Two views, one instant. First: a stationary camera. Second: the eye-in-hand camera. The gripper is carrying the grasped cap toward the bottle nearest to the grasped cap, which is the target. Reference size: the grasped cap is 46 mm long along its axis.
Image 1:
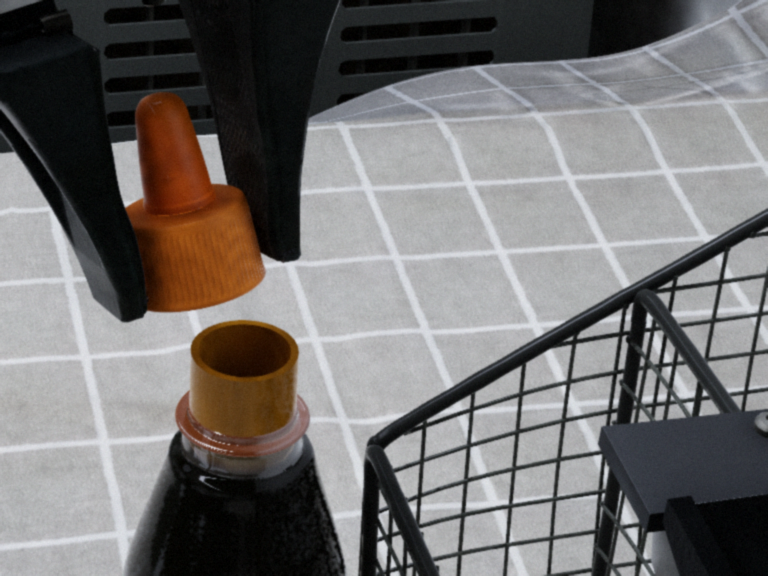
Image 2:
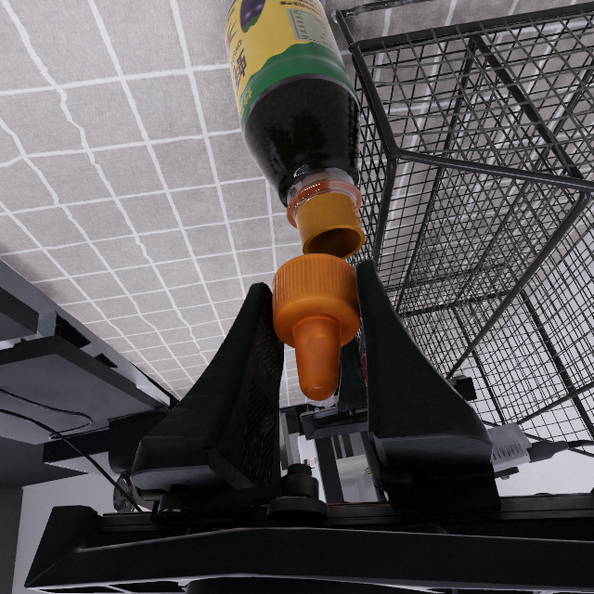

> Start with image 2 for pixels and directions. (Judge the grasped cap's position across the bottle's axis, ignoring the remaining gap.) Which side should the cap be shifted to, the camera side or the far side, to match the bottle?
The far side, 4 mm.
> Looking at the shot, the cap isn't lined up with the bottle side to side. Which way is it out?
Left
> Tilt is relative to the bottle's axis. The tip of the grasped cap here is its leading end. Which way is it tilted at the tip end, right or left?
right
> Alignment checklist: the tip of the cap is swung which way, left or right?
right
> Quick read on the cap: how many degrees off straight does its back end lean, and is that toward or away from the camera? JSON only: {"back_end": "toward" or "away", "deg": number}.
{"back_end": "toward", "deg": 17}
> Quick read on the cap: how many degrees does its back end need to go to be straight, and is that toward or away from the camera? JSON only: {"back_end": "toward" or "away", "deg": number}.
{"back_end": "away", "deg": 17}
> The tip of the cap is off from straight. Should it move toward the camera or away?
toward
